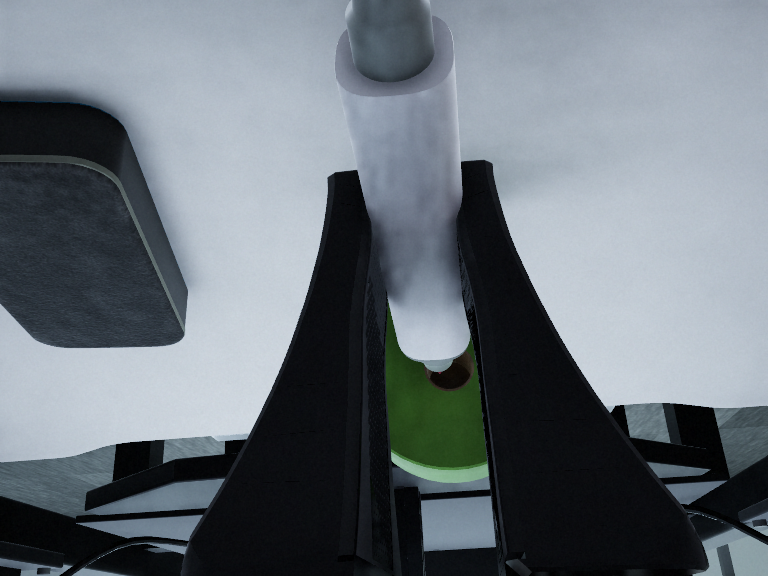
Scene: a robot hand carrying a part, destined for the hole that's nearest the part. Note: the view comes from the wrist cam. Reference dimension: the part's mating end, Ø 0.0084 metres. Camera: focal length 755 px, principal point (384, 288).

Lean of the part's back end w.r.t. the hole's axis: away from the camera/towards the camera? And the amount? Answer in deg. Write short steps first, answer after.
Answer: If it were straight, the part would be seen about 18° from end-on
It's seen about 26° from end-on
Its back end leans 26 - 18 = 8° away from the camera, so its leading end points towards the camera
So: Away, 8°
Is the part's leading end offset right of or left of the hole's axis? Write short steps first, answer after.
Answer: Leading end at (440, 372), hole at (449, 367)
Gap along the axis ≈ 1.5 mm
Pushed straight in, it lands at (440, 374)
Its miss has a component of 9.6 px left
Scale that way ≈ 3.99 px/mm
Offset = 9.6 / 3.99 = 2.4 mm
So: Left
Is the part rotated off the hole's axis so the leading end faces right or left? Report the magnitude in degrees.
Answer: 0°
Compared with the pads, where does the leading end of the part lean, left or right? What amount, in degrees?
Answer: 0°
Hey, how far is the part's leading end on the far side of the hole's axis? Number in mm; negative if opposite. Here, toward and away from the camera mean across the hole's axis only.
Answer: -1.6
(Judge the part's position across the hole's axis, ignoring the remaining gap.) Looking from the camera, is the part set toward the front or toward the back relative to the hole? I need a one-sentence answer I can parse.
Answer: It is set toward the front.
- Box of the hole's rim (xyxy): [426, 346, 471, 389]
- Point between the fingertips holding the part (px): (413, 190)
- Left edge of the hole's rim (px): (426, 369)
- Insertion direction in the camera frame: [0.11, 0.42, 0.90]
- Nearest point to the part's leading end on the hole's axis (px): (448, 365)
